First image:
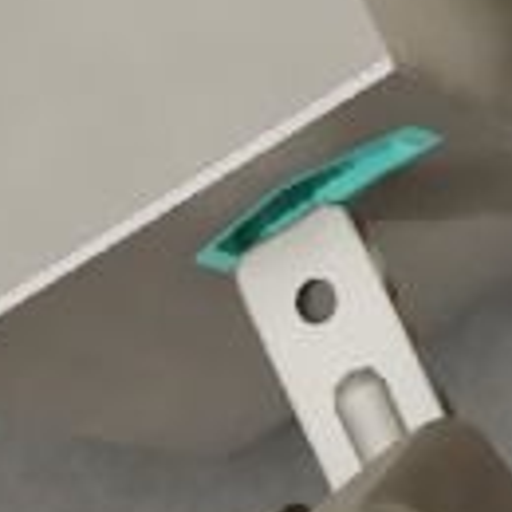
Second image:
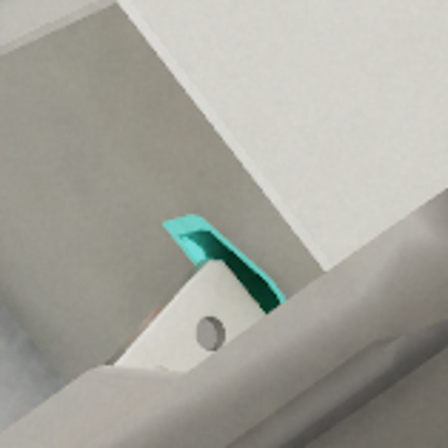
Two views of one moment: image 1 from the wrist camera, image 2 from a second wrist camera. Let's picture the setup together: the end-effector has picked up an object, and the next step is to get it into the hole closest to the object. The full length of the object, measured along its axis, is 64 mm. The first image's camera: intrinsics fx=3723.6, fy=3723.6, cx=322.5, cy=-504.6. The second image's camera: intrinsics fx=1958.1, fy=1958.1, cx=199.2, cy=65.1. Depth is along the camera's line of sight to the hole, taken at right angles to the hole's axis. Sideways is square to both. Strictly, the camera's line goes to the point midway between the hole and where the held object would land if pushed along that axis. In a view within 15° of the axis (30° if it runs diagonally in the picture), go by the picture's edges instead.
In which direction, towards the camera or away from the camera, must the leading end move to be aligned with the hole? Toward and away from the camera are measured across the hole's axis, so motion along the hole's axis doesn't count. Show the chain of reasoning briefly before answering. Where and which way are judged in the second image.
The second image: leading end at (243, 290), hole at (248, 292)
The first image: leading end at (285, 226), hole at (308, 196)
Let g be the gap along the axis, d the offset away from the second image's camera, and s the offset to the right in the second image
s ≈ -0.3 mm
In the second image it looks 0.1 mm out along the axis: 0.88 g + 0.48 d = 0.1
In the first image it looks -1.6 mm across the axis (right is positive): 0.61 d + 0.79 s = -1.6
Solving: g = 1.3 mm, d = -2.2 mm
Final answer: away

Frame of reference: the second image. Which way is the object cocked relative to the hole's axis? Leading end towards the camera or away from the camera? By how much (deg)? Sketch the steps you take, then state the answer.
If it were straight, the object would be seen about 61° from end-on
It's seen about 61° from end-on
Its tail end leans 61 - 61 = 0°
Final answer: 0°

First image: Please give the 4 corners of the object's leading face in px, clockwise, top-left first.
(223, 260), (337, 188), (347, 192), (234, 263)

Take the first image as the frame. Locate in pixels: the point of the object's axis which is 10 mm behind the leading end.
(372, 410)

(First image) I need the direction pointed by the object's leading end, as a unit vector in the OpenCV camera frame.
[-0.42, -0.78, 0.46]

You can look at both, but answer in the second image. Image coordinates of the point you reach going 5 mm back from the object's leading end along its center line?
(198, 343)

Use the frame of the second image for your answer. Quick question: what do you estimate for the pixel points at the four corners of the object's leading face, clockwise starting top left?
(206, 252), (216, 249), (280, 329), (270, 331)

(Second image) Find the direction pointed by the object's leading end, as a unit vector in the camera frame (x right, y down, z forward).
[0.59, -0.60, 0.54]

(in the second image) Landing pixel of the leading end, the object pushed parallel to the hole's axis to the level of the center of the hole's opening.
(256, 276)

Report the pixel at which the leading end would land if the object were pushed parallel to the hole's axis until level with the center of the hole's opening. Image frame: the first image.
(274, 201)
